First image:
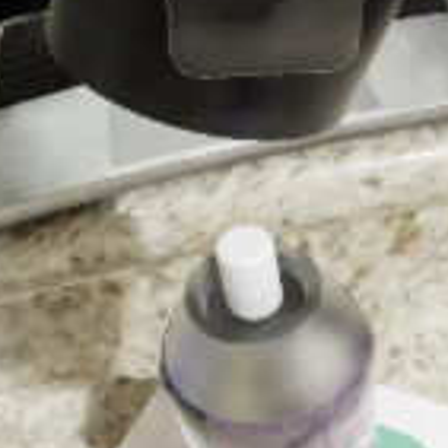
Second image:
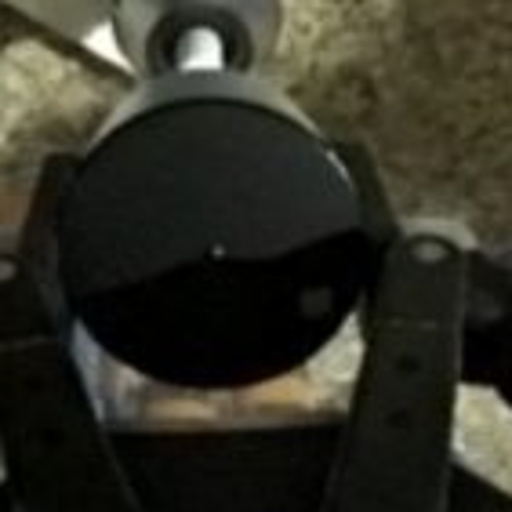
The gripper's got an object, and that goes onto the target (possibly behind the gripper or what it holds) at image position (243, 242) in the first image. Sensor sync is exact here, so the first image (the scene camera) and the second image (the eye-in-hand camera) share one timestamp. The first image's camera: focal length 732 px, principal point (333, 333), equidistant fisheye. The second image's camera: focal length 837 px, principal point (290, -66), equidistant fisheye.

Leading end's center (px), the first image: (204, 49)
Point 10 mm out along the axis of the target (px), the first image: (235, 205)
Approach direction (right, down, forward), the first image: [0.06, 0.62, 0.78]
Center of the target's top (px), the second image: (200, 78)
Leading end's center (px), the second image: (208, 185)
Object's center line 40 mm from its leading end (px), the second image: (211, 240)
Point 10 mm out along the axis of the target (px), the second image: (201, 99)
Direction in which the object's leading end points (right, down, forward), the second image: [-0.11, 0.06, 0.99]
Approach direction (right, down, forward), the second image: [-0.12, -0.37, 0.92]
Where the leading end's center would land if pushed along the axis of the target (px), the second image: (202, 78)
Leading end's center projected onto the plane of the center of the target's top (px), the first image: (242, 244)

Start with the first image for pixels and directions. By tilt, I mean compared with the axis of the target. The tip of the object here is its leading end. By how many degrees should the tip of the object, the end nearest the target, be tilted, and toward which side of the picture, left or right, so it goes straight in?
25° to the right

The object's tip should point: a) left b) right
b

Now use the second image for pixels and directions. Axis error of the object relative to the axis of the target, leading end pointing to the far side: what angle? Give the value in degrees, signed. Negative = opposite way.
+25

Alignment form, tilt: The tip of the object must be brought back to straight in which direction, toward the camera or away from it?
The tip must be brought back 25° toward the camera.
